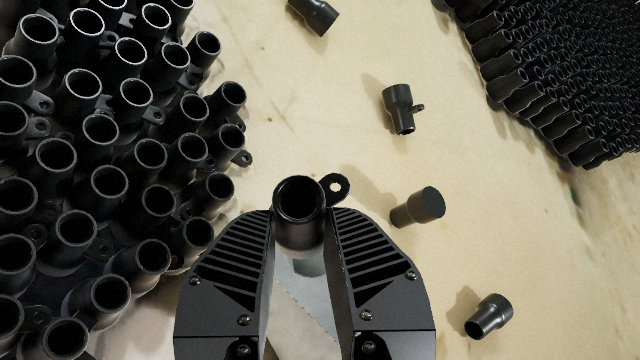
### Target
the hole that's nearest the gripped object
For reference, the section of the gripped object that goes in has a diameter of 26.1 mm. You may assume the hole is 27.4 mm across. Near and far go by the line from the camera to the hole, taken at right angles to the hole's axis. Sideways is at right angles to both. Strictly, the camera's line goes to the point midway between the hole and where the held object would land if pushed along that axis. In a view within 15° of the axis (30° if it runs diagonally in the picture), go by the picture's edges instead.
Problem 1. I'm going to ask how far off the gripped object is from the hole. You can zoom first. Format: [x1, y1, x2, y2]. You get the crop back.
[230, 180, 380, 330]
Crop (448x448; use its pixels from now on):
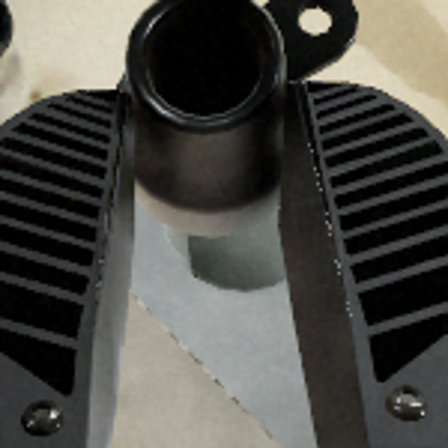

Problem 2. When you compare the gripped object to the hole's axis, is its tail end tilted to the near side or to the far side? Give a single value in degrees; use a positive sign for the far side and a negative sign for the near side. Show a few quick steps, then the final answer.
Leading end at [212, 144]
30 mm back along its center line: [206, 83]
If it were straight, that would be at [168, 72]
The difference has a component of 28.8 px to the near side
At about 7.54 px/mm, that's 28.8 / 7.54 = 3.8 mm
Its tail end leans asin(3.8 / 30) = 7° that way, so its leading end points to the far side
So: -7

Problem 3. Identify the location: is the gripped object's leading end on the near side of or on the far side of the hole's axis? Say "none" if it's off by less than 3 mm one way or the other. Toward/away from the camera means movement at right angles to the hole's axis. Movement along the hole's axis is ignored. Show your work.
Leading end at [212, 144], hole at [245, 206]
Gap along the axis ≈ 34.2 mm
Pushed straight in, it lands at [250, 207]
Its miss has a component of 3.1 px to the near side
Scale that way ≈ 5.96 px/mm
Offset = 3.1 / 5.96 = 0.5 mm
So: none

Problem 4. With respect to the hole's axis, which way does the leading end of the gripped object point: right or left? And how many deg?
left, 6°
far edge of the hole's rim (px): [203, 137]
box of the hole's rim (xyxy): [162, 125, 329, 291]
